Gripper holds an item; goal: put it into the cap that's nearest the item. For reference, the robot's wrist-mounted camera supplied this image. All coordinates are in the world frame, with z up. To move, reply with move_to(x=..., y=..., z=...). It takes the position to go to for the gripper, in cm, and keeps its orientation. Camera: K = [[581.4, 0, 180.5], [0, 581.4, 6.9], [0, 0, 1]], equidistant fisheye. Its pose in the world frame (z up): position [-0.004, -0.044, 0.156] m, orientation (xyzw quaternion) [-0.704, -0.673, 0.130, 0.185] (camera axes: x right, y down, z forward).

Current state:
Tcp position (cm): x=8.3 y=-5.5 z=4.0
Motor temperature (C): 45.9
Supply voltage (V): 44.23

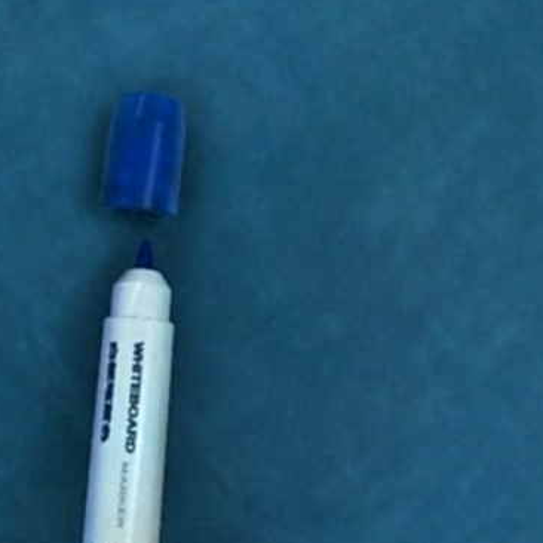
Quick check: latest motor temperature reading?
45.9 C
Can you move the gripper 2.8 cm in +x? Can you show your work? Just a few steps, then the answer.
Now at x=8.3 y=-5.5 z=4.0
Move by x=2.8 y=0.0 z=0.0
x: 8.3 + 2.8 = 11.1
y: -5.5 + 0.0 = -5.5
z: 4.0 + 0.0 = 4.0
Answer: move_to(x=11.1, y=-5.5, z=4.0)
